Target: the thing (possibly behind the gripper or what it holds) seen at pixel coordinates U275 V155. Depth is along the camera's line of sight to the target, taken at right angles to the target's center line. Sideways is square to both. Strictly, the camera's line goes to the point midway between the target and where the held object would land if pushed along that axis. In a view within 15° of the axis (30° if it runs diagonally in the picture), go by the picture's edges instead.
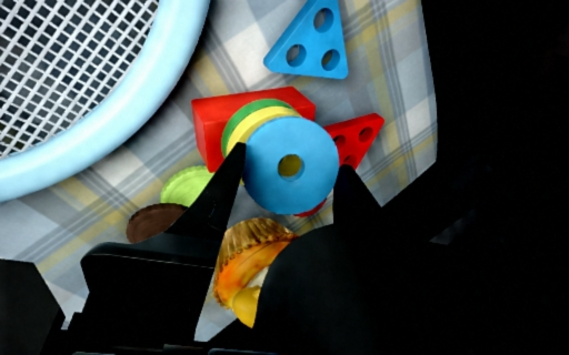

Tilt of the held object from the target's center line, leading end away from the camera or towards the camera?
Away

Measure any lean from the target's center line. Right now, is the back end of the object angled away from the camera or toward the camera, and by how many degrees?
Toward the camera, 26 degrees

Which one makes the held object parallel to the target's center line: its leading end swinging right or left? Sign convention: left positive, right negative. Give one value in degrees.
0

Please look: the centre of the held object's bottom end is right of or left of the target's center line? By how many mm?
2.3 mm right

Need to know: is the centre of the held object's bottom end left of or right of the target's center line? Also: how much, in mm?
2.3 mm right

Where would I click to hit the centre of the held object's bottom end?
(288, 164)

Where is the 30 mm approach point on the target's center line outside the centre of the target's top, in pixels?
(303, 191)

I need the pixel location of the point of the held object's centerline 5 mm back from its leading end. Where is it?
(290, 166)

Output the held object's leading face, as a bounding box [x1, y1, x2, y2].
[240, 115, 334, 209]

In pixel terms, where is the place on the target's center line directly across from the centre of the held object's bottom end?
(284, 166)

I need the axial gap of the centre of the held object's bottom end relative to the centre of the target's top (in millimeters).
10.5

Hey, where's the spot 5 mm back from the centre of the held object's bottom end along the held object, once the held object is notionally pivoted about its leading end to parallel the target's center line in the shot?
(292, 169)

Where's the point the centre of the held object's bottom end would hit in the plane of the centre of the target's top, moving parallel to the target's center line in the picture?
(279, 152)
